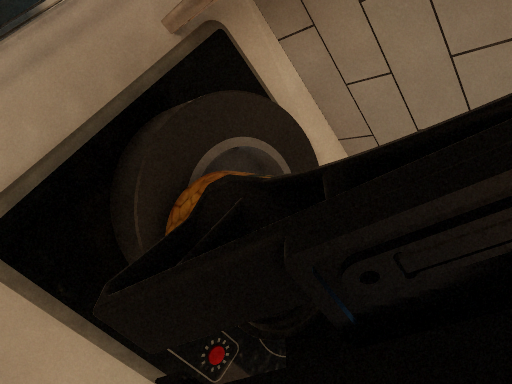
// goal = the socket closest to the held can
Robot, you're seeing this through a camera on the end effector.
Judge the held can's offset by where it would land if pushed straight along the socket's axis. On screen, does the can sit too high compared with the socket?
No
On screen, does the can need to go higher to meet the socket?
Yes
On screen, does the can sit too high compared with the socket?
No
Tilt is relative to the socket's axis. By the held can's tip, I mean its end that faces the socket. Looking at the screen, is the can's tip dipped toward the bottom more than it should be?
No
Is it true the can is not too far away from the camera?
Yes
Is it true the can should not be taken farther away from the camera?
No
